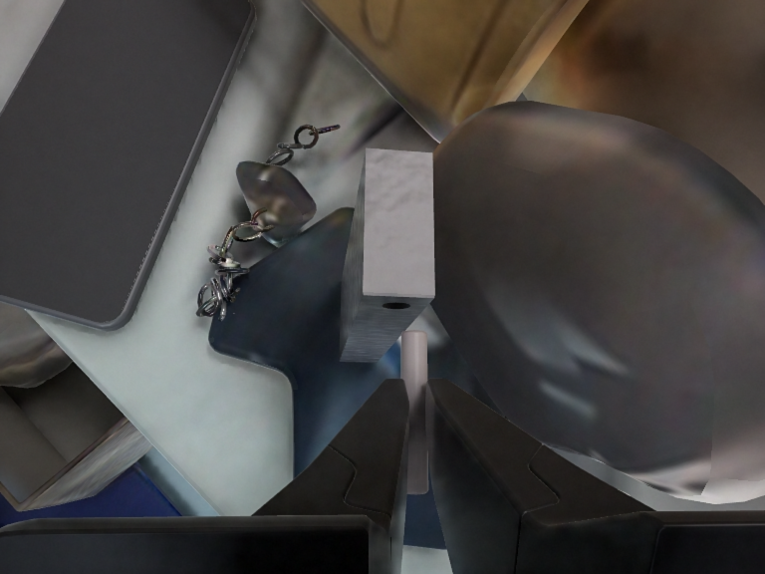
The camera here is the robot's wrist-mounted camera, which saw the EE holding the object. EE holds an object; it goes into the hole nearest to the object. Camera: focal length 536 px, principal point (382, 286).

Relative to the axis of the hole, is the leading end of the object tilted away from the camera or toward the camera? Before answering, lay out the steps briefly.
If it were straight, the object would be seen about 79° from end-on
It's seen about 84° from end-on
Its rear end leans 84 - 79 = 5° away from the camera, so its leading end points toward the camera
=> Toward

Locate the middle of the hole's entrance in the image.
(396, 305)

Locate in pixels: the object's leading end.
(414, 331)

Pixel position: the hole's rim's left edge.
(381, 305)

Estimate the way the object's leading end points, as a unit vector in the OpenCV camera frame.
[0.01, -0.98, 0.19]

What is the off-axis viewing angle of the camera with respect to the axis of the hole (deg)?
77 degrees

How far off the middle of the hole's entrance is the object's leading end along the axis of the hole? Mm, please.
5.1 mm

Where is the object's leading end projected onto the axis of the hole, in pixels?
(396, 329)

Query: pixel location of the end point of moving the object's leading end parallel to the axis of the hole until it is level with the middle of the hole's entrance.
(413, 308)

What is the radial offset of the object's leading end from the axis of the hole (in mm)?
4.4 mm

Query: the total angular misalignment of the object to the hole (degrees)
4 degrees
